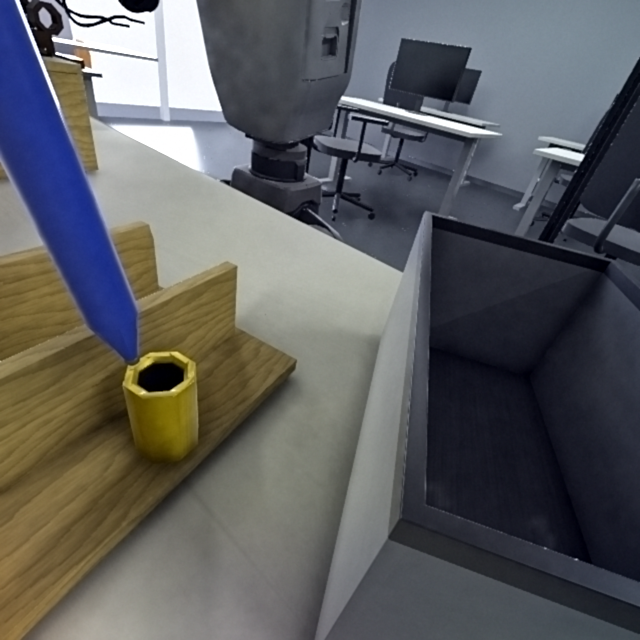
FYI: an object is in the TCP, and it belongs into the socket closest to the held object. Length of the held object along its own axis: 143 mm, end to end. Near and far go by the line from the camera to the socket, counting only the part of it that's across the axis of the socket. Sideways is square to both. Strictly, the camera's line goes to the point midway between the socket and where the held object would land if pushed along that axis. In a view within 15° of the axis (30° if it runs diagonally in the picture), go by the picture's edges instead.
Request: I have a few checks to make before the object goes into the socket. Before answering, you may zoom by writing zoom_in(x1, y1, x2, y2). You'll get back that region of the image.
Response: zoom_in(20, 230, 230, 440)
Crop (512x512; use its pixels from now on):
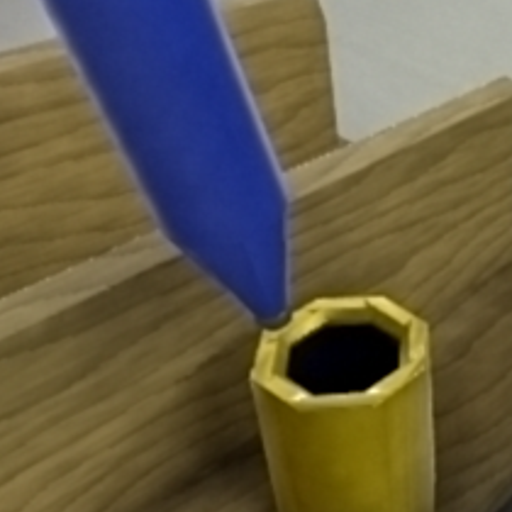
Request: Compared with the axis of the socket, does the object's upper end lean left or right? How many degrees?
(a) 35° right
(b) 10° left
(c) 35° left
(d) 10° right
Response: b
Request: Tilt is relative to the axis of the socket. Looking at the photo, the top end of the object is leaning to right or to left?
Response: left
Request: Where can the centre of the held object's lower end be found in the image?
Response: [279, 326]
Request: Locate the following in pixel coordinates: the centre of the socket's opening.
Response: [343, 349]
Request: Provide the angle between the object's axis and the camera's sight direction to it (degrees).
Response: 50°
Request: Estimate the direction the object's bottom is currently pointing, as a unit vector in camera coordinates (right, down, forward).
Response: [-0.01, 0.78, 0.63]
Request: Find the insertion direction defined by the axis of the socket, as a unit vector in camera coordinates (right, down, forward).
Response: [-0.17, 0.80, 0.57]
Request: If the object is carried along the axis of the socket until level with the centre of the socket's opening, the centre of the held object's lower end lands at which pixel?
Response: [284, 354]
